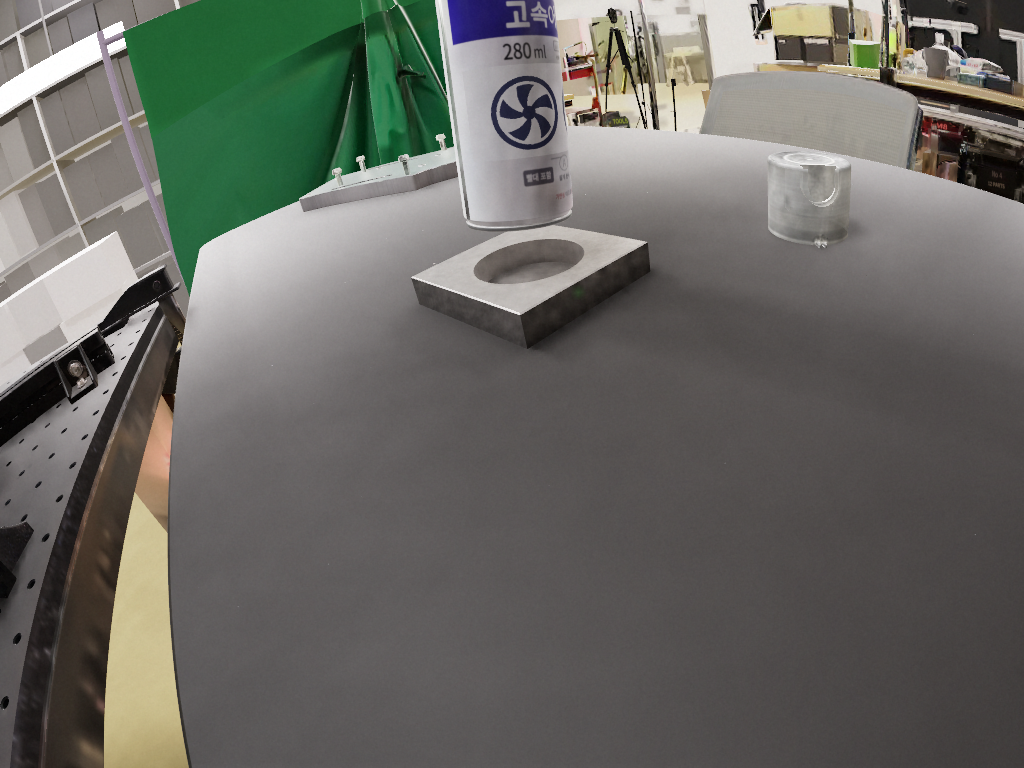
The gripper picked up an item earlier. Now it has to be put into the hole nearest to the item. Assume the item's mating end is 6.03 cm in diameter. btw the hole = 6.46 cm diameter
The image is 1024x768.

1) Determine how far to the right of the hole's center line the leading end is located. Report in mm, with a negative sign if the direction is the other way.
0
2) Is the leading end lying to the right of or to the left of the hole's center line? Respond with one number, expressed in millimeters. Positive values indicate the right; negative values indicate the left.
0
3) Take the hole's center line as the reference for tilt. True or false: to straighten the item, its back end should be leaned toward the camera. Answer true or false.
true
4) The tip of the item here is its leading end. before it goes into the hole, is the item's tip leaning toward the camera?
yes
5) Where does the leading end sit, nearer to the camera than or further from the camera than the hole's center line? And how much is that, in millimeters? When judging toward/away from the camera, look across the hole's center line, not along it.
0 mm
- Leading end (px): (519, 218)
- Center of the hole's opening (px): (528, 259)
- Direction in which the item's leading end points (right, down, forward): [0.11, 0.85, 0.51]
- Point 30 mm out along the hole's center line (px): (518, 210)
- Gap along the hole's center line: 25 mm
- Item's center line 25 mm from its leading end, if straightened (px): (510, 175)
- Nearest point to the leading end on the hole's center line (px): (520, 218)
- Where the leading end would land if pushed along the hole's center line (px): (527, 259)
